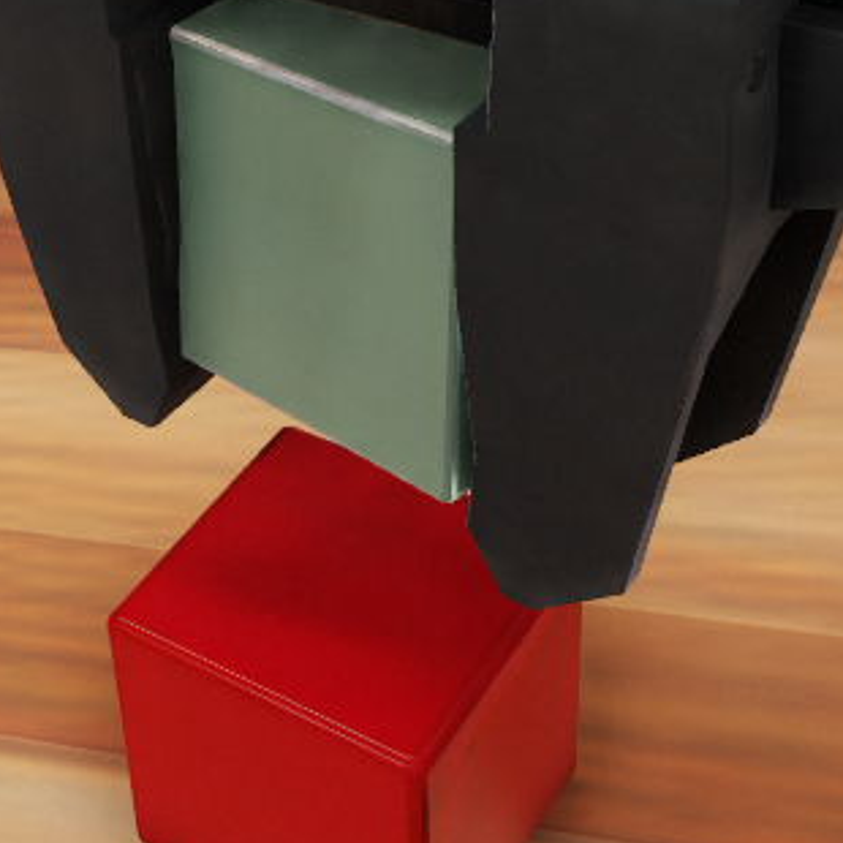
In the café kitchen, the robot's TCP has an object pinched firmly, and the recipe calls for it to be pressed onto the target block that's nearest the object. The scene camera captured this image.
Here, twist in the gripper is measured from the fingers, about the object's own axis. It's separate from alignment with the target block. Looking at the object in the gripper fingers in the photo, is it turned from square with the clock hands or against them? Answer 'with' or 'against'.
with
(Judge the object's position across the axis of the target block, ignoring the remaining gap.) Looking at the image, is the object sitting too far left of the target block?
No
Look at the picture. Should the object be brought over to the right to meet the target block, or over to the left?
left
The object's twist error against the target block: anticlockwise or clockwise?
The twist error is clockwise.
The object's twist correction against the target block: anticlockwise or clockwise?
The twist correction is anticlockwise.
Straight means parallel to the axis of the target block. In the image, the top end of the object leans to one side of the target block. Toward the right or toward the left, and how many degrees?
Toward the right, 2°
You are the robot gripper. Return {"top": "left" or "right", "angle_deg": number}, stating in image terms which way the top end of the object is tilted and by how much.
{"top": "right", "angle_deg": 2}
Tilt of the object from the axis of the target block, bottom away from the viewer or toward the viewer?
toward
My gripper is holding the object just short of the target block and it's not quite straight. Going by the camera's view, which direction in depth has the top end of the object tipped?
Away from the camera
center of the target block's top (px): (343, 574)
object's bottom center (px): (423, 343)
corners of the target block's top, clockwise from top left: (283, 416), (589, 532), (419, 771), (97, 616)
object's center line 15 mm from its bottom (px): (426, 172)
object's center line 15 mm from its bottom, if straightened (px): (419, 182)
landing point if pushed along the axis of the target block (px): (429, 571)
